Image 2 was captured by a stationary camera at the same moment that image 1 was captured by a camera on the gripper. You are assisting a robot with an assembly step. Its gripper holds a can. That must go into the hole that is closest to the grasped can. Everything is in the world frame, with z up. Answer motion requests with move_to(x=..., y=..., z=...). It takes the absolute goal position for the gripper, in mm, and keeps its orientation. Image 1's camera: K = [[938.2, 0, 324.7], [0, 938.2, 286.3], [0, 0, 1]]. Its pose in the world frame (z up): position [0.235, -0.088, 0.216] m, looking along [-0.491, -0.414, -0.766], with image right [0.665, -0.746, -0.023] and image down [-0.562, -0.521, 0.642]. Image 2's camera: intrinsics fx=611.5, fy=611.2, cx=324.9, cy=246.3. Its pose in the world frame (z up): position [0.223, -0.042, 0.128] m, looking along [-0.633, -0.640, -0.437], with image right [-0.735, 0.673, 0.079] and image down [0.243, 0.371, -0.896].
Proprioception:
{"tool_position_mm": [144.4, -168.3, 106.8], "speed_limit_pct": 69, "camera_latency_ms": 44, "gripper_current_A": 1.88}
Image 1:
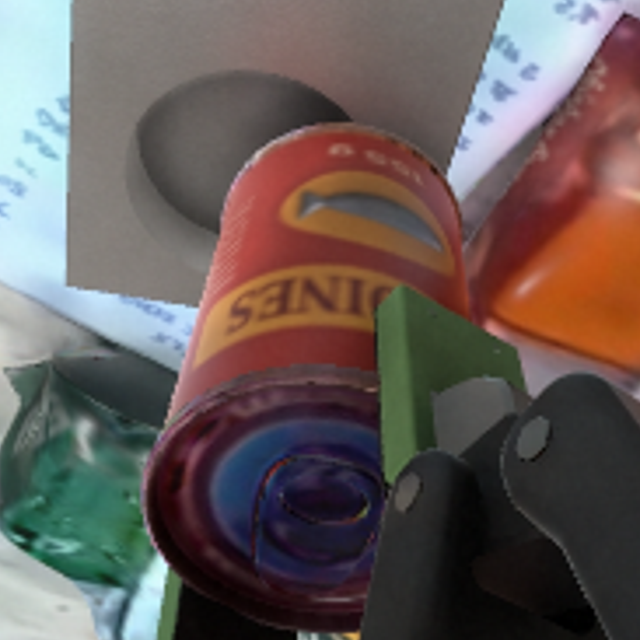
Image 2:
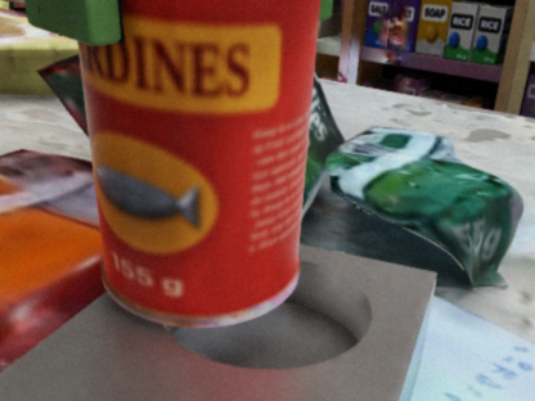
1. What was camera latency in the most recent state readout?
44 ms

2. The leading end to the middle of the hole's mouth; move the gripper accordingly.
move_to(x=138.8, y=-145.8, z=103.3)

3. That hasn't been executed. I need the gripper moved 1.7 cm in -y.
move_to(x=144.4, y=-185.3, z=106.8)
